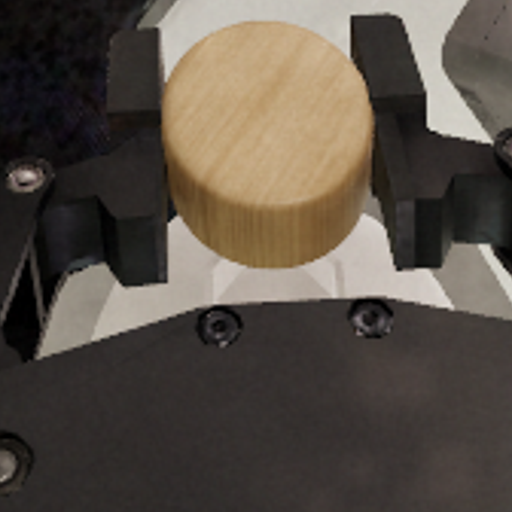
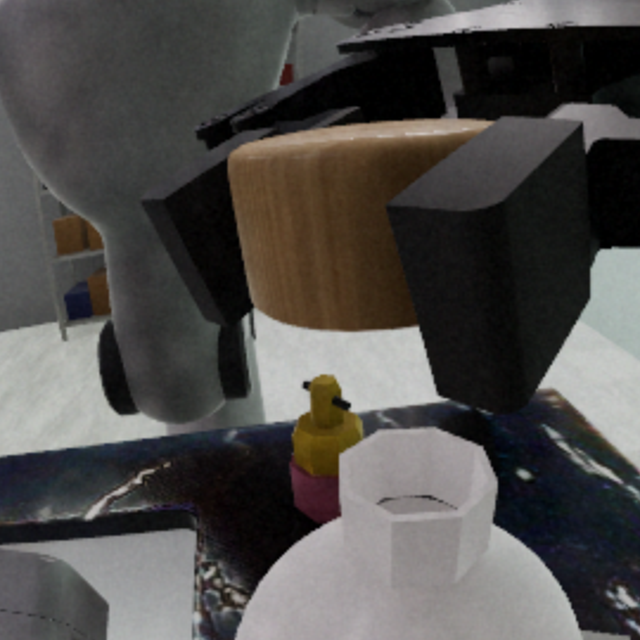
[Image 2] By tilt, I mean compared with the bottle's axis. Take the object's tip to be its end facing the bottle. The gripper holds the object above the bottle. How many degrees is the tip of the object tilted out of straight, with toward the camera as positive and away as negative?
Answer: -4°
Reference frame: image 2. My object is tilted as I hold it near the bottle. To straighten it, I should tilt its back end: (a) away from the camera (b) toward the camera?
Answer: a
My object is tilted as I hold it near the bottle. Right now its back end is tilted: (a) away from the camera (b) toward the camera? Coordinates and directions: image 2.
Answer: b
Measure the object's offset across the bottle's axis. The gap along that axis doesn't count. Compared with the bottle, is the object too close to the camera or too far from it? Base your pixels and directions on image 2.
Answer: Too close
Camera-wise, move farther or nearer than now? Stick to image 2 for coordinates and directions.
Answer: Farther
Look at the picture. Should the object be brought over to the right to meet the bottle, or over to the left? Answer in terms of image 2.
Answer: right
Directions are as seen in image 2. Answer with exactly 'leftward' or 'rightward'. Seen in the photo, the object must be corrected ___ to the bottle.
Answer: rightward
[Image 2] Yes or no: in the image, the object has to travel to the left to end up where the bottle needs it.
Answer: No
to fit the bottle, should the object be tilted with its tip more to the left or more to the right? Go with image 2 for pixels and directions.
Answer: left
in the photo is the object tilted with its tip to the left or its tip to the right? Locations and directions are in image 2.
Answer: right
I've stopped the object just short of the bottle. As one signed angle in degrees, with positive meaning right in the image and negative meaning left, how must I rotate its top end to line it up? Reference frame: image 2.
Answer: 4°
